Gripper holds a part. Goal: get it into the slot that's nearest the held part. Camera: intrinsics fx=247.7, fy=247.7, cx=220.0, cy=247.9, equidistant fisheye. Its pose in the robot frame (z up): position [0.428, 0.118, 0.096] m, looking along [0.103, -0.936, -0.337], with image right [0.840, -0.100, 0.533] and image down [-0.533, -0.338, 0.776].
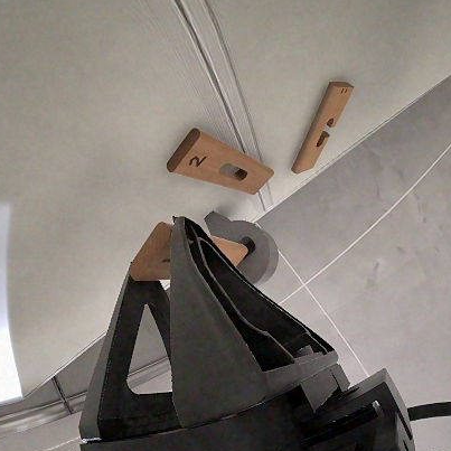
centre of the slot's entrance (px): (236, 254)
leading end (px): (233, 260)
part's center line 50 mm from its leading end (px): (199, 257)
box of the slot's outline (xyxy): [218, 236, 255, 271]
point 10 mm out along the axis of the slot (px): (231, 253)
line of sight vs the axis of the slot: 22°
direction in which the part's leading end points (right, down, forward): [0.42, 0.08, 0.90]
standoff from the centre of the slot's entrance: 9 mm
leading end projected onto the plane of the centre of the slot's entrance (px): (237, 261)

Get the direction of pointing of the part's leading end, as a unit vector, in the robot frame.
[0.40, -0.92, -0.02]

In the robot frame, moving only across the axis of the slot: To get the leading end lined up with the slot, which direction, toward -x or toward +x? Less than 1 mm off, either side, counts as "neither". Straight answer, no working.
+x

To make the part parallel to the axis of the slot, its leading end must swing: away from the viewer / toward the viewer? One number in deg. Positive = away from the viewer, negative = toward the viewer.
-1

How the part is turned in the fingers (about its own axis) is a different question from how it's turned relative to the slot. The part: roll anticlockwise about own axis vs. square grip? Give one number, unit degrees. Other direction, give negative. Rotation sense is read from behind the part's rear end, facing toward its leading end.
13

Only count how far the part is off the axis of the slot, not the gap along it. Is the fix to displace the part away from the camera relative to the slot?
Yes

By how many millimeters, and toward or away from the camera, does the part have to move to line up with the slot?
2 mm away from the camera.

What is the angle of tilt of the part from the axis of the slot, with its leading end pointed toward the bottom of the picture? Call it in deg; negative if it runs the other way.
-1

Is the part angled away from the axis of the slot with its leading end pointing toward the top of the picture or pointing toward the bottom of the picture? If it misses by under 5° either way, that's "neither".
neither

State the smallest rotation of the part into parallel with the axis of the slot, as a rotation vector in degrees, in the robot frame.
[-1, 0, 0]

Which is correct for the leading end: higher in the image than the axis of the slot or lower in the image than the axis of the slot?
lower

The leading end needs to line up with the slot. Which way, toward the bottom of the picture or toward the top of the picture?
up

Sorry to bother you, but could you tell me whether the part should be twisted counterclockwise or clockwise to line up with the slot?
Clockwise

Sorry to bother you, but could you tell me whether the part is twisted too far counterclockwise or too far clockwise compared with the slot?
Counterclockwise

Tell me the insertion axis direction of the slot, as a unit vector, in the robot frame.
[0.40, -0.92, 0.00]
